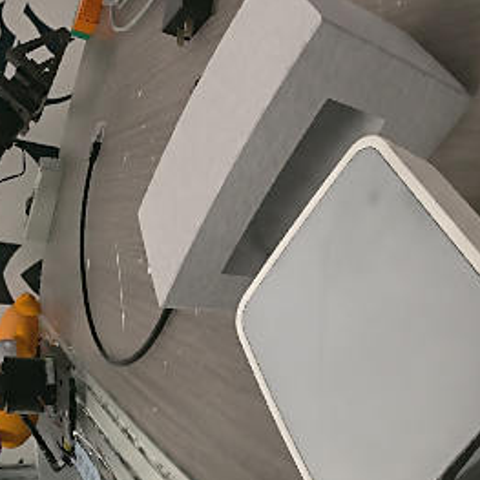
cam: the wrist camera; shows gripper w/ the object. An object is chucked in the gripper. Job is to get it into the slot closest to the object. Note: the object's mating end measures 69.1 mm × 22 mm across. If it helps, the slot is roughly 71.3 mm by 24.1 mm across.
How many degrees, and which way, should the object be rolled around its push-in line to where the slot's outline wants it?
5.9° counterclockwise.

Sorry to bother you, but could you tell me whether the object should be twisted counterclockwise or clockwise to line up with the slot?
Counterclockwise

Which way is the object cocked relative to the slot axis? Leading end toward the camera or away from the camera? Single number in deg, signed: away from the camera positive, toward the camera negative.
+3.4

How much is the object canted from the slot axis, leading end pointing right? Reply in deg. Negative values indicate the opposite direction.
-1.3

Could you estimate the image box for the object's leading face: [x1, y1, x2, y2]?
[234, 133, 413, 316]

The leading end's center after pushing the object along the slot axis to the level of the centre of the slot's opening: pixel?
(290, 180)

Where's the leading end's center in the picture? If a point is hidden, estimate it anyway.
(320, 235)

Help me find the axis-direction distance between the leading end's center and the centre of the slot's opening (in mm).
24.4 mm

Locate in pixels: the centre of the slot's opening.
(298, 199)

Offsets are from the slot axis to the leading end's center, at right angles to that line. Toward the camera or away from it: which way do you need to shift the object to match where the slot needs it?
Away

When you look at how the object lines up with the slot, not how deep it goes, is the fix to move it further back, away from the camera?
Yes

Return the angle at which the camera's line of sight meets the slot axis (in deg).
47.2°
